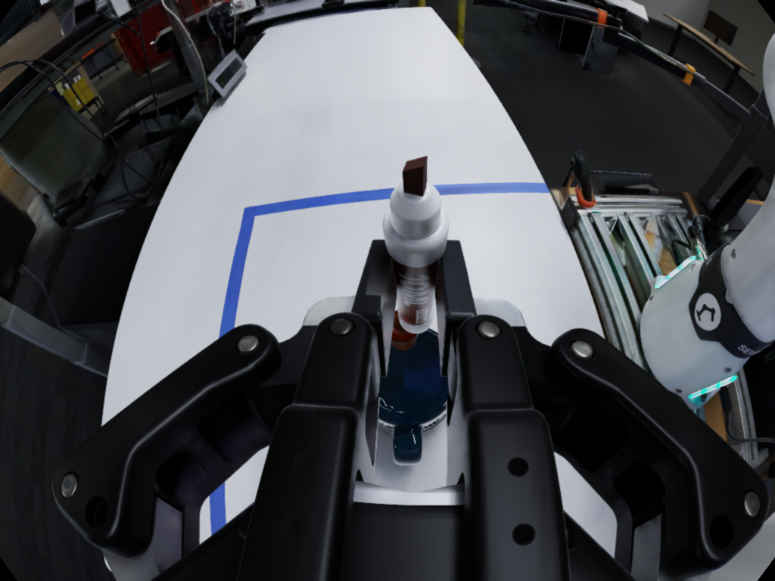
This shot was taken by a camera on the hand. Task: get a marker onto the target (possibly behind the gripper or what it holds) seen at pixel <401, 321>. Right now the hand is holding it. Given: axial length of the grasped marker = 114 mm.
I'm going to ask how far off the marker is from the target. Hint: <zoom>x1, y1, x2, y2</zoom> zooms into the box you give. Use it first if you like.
<zoom>350, 260, 450, 360</zoom>
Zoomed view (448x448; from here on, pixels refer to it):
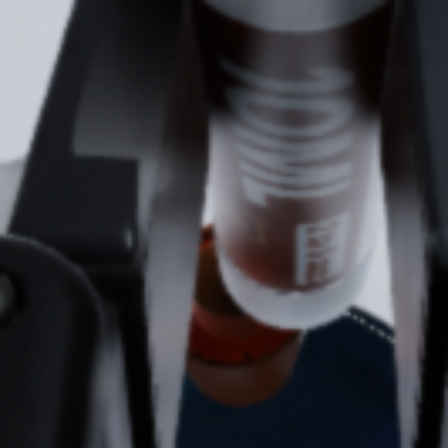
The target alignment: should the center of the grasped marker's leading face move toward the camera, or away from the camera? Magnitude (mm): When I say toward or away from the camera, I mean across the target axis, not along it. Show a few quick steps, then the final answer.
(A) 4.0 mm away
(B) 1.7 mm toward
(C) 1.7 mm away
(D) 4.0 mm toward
Leading end at (295, 254), target at (232, 275)
Gap along the axis ≈ 1.1 mm
Pushed straight on, it lands at (295, 258)
Its miss has a component of 13.3 px away from the camera
Scale that way ≈ 8.0 px/mm
Offset = 13.3 / 8.0 = 1.7 mm
Answer: B
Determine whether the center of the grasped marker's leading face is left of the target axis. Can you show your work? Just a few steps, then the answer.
Leading end at (295, 254), target at (232, 275)
Gap along the axis ≈ 1.1 mm
Pushed straight on, it lands at (295, 258)
Its miss has a component of 64.6 px right
Scale that way ≈ 8.58 px/mm
Offset = 64.6 / 8.58 = 7.5 mm
Answer: no
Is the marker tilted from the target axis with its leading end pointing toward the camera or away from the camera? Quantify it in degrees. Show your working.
Leading end at (295, 254)
50 mm back along its center line: (296, 92)
If it were straight, that would be at (294, 26)
The difference has a component of 63.7 px toward the camera
At about 10.33 px/mm, that's 63.7 / 10.33 = 6.2 mm
Its top leans asin(6.2 / 50) = 7° that way, so its leading end points away from the camera
Answer: away, 7°
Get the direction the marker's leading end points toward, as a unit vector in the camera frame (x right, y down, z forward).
[0.08, 0.35, 0.93]
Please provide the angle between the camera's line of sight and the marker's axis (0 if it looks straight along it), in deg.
16°
